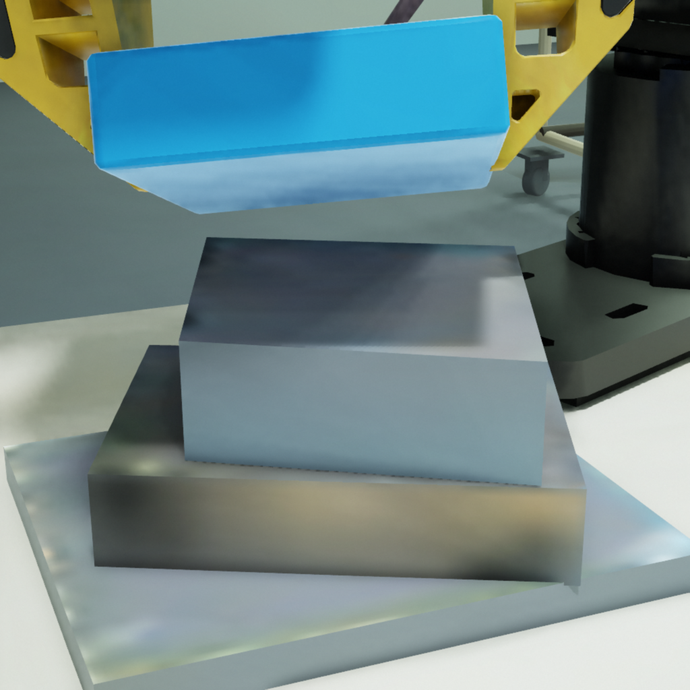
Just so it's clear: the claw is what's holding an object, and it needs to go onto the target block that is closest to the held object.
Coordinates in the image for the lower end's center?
(320, 182)
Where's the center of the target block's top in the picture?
(355, 290)
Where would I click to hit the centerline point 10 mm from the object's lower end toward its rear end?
(316, 130)
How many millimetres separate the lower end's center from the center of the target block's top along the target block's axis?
22.2 mm
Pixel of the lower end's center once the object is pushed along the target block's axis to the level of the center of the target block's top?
(322, 291)
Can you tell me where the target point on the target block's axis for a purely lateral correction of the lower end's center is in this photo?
(355, 182)
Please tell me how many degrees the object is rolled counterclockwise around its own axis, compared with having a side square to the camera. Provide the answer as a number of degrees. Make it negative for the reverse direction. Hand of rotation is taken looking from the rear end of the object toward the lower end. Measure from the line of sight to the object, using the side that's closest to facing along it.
-5
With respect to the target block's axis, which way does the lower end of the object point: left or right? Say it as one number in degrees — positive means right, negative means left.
4
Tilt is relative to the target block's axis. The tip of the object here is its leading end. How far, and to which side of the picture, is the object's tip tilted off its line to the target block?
4° to the right
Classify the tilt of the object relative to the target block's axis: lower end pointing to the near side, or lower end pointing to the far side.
Near side
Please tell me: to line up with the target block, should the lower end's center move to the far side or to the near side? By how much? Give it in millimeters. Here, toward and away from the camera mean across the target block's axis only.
0.1 mm to the far side
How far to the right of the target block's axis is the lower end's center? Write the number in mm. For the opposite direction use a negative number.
-6.7
